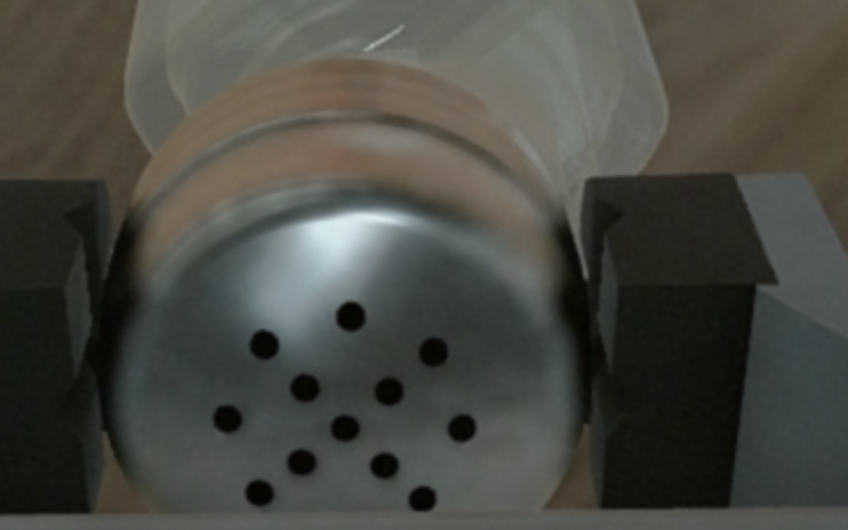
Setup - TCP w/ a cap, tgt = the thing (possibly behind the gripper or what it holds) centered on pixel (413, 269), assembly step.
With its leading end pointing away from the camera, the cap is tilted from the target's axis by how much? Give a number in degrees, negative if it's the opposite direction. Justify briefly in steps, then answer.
If it were straight, the cap would be seen about 30° from end-on
It's seen about 23° from end-on
Its back end leans 30 - 23 = 7° nearer to the camera, so its leading end points further from the camera
Final answer: 7

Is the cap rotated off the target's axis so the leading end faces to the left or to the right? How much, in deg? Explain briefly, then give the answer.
Leading end at [347, 278]
20 mm back along its center line: [345, 408]
If it were straight, that would be at [349, 442]
The difference has a component of 2.5 px to the left
At about 16.39 px/mm, that's 2.5 / 16.39 = 0.2 mm
Its back end leans asin(0.2 / 20) = 1° that way, so its leading end points to the right
Final answer: 1° right

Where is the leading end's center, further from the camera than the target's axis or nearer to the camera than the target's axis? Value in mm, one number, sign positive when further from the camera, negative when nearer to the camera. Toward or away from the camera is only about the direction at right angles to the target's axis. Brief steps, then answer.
Leading end at [347, 278], target at [413, 269]
Gap along the axis ≈ 2.0 mm
Pushed straight on, it lands at [347, 263]
Its miss has a component of 8.7 px nearer to the camera
Scale that way ≈ 11.88 px/mm
Offset = 8.7 / 11.88 = 0.7 mm
Final answer: -0.7
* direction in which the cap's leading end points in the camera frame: [-0.03, -0.37, 0.93]
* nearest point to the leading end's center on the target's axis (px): [415, 283]
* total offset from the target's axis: 4.9 mm
